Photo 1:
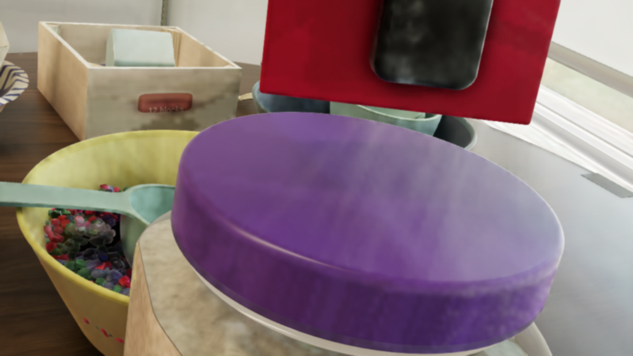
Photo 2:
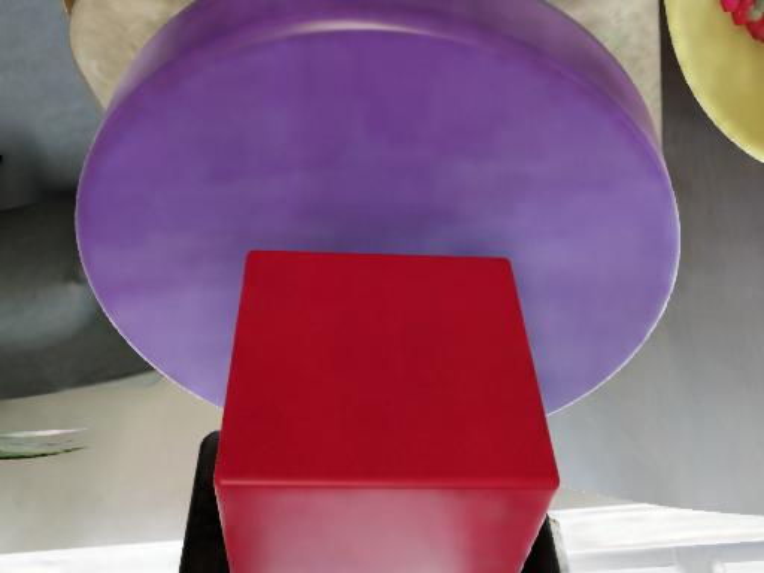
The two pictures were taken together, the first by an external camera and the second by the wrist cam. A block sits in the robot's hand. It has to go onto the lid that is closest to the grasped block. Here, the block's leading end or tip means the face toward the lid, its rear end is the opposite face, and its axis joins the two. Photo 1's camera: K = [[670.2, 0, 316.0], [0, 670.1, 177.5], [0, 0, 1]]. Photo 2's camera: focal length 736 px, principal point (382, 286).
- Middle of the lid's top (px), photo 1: (374, 178)
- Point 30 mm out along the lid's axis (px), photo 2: (366, 470)
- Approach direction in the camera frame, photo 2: [0.04, -0.74, 0.67]
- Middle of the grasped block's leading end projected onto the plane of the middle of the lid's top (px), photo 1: (367, 177)
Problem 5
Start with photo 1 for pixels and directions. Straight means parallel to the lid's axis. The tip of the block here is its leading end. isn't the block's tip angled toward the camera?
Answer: yes
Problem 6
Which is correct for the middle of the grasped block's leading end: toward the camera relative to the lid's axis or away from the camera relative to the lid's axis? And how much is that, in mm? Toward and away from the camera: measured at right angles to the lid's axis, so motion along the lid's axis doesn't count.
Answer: Toward, 1 mm
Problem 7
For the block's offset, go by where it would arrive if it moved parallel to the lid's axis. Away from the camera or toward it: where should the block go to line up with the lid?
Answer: Away from it
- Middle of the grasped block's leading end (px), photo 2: (366, 410)
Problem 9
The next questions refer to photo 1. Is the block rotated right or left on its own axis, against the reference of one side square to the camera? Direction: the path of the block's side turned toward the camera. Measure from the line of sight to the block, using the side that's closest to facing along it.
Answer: Right
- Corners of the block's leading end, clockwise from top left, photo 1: (263, 66), (493, 94), (531, 126), (258, 93)
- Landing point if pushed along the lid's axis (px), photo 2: (373, 291)
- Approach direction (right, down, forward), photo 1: [-0.19, 0.90, 0.40]
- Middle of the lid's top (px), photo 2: (376, 299)
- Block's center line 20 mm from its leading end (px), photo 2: (369, 549)
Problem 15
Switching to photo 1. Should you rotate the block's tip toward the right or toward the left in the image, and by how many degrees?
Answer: Toward the left, 4°
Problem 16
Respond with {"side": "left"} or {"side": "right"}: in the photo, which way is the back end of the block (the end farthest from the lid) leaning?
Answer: {"side": "left"}
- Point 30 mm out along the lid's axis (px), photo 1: (403, 61)
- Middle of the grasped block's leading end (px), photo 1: (387, 94)
